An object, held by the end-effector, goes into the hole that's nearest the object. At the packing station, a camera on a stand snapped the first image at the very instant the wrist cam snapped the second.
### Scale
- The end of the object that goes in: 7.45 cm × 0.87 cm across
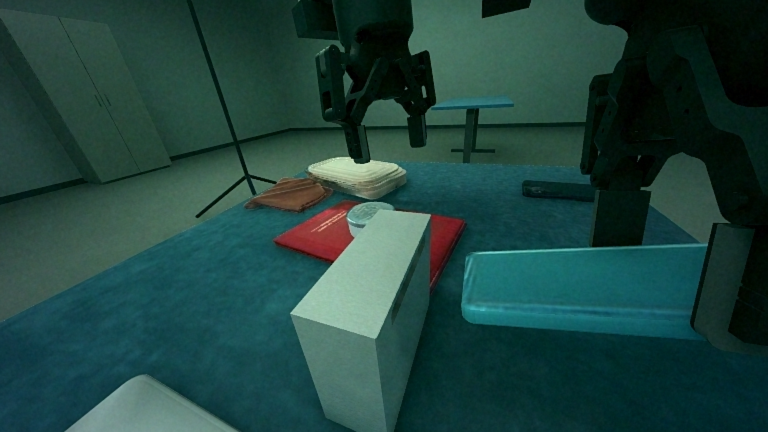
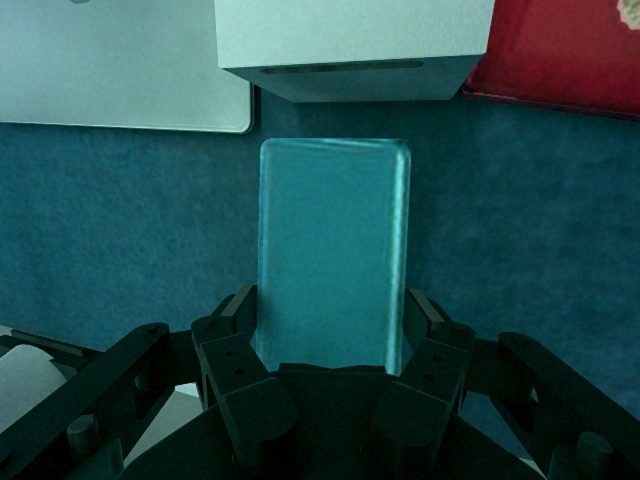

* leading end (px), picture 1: (463, 280)
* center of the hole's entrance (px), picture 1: (411, 270)
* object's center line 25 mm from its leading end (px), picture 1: (511, 279)
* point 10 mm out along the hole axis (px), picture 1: (427, 273)
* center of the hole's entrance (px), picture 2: (336, 68)
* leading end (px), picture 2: (333, 138)
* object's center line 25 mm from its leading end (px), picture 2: (333, 190)
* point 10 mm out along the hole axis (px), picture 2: (335, 92)
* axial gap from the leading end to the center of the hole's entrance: 30.3 mm
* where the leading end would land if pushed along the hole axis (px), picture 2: (336, 68)
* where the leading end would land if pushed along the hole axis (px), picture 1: (411, 271)

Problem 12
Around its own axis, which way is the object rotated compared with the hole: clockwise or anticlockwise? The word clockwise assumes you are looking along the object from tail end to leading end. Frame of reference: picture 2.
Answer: clockwise

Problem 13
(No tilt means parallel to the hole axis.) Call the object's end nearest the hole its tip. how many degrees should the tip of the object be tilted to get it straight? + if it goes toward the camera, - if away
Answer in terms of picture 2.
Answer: +12°

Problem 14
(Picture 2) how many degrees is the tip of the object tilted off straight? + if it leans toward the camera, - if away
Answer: -12°
